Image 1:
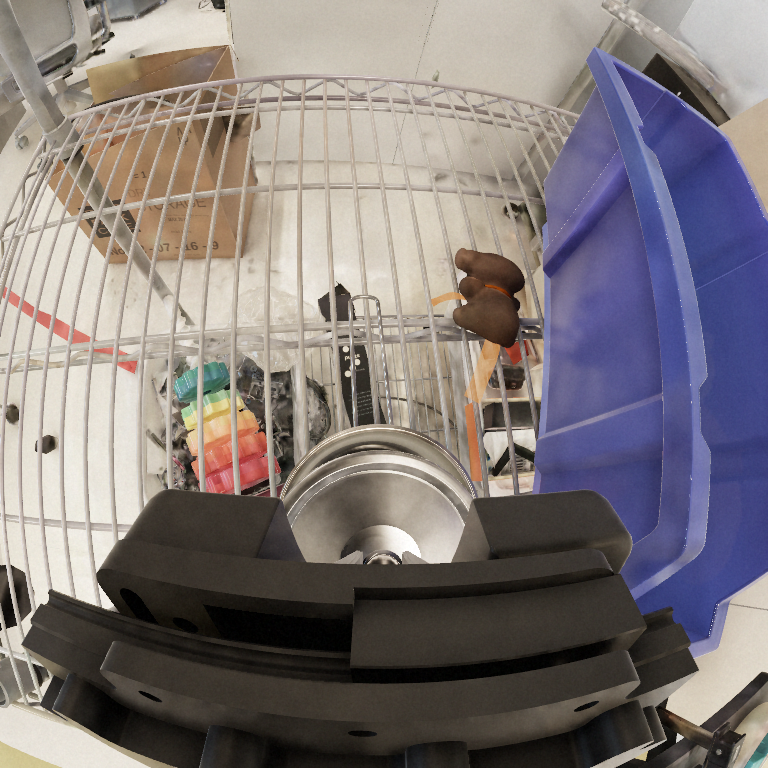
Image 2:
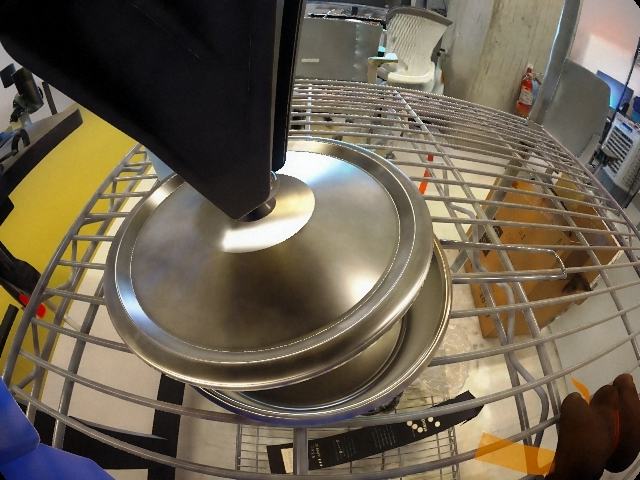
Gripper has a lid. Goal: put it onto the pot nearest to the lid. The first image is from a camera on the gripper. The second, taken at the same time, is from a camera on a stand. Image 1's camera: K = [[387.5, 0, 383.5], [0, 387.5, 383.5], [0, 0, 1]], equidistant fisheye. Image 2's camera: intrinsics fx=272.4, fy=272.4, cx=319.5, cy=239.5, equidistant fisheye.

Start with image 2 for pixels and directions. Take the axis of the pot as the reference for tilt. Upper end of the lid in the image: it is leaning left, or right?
left
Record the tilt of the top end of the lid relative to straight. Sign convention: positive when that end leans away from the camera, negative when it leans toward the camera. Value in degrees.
3°
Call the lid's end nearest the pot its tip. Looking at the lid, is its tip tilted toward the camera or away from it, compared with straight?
toward
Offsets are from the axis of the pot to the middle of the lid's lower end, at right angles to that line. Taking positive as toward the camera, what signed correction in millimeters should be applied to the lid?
+6.3 mm
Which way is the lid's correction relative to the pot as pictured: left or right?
Right
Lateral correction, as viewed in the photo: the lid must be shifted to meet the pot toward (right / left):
Right
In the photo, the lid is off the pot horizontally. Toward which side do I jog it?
The right side
